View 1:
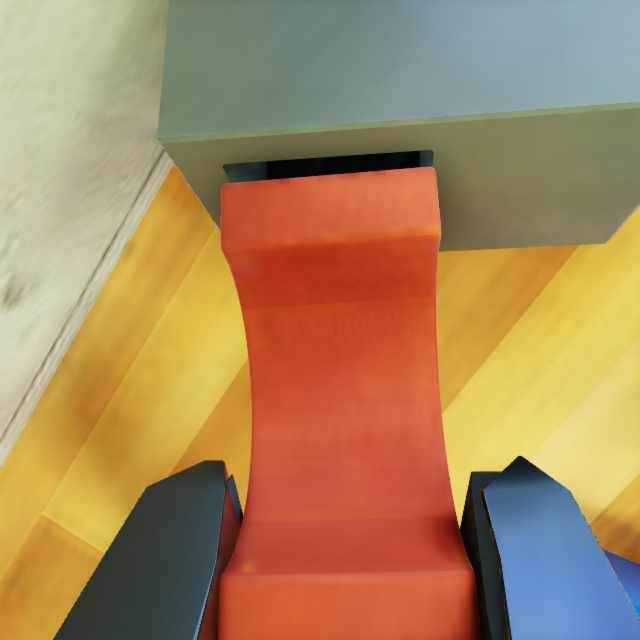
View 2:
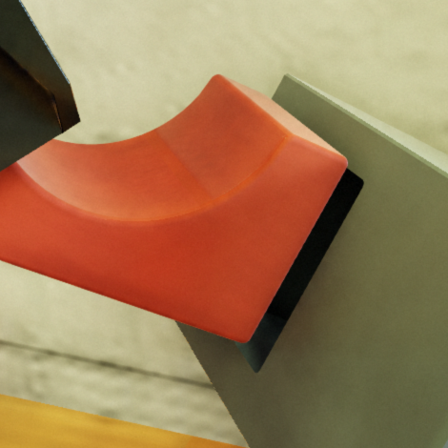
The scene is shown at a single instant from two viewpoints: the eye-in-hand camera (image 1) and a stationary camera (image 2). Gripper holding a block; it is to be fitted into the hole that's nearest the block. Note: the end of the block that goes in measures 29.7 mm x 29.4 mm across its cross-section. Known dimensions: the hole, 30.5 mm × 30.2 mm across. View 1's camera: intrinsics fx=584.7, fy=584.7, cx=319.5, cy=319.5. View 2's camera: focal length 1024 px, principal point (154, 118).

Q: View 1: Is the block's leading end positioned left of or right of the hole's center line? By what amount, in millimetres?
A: Left, 0.3 mm
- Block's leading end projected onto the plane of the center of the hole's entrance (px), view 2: (278, 220)
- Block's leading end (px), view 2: (259, 212)
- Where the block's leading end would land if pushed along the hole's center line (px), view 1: (333, 198)
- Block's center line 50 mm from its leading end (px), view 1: (349, 550)
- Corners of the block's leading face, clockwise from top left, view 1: (219, 180), (435, 162), (421, 245), (260, 257)
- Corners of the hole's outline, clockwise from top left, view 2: (281, 118), (365, 181), (256, 375), (192, 280)
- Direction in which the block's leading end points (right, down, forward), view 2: [0.85, 0.37, 0.37]
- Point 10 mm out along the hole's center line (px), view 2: (213, 212)
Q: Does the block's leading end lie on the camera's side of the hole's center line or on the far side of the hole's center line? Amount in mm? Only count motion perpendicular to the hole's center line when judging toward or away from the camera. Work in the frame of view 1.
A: Camera's side, 2.7 mm
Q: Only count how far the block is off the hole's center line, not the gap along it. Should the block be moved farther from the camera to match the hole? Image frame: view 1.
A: Yes
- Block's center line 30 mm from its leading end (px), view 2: (79, 136)
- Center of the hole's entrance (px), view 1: (335, 206)
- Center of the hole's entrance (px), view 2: (270, 236)
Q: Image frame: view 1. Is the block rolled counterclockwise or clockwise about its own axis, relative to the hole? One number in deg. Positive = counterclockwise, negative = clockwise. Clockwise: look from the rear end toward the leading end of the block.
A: -1
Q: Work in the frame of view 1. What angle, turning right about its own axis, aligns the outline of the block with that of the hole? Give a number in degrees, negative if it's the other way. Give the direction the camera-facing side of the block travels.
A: -1
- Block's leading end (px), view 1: (333, 217)
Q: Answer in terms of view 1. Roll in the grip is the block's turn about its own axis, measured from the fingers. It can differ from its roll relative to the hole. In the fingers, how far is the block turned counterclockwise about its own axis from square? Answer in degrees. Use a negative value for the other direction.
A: 1
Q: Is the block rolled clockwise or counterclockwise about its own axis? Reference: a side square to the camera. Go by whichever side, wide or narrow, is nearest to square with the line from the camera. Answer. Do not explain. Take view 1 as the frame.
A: Counterclockwise
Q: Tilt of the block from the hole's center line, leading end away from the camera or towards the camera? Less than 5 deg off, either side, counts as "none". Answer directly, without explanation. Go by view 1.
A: none
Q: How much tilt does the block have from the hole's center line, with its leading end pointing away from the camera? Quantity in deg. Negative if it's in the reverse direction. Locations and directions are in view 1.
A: -1
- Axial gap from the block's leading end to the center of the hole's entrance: 3.4 mm
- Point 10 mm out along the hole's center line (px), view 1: (336, 262)
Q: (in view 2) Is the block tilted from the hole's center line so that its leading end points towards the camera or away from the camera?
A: Away
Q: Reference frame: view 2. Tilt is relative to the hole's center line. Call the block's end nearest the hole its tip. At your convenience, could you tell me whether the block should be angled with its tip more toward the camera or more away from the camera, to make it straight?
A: Toward
